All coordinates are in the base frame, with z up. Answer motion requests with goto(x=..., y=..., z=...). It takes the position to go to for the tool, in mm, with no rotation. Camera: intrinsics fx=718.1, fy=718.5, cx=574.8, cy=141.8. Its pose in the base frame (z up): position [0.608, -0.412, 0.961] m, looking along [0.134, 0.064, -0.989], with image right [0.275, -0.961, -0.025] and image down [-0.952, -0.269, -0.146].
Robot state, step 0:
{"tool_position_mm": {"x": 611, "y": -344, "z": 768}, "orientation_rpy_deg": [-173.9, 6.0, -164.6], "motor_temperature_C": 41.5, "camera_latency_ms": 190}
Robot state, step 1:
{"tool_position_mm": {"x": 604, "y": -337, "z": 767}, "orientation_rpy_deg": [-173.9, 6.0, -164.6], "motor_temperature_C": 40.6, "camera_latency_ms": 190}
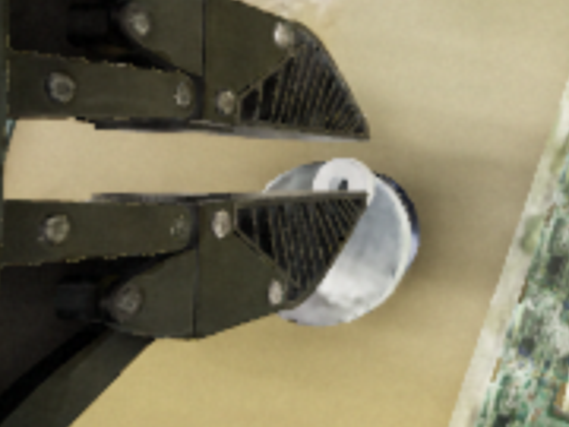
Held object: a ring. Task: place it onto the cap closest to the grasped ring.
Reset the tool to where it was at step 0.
goto(x=611, y=-344, z=768)
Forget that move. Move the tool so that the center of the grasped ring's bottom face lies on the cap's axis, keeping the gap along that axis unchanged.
goto(x=587, y=-332, z=767)
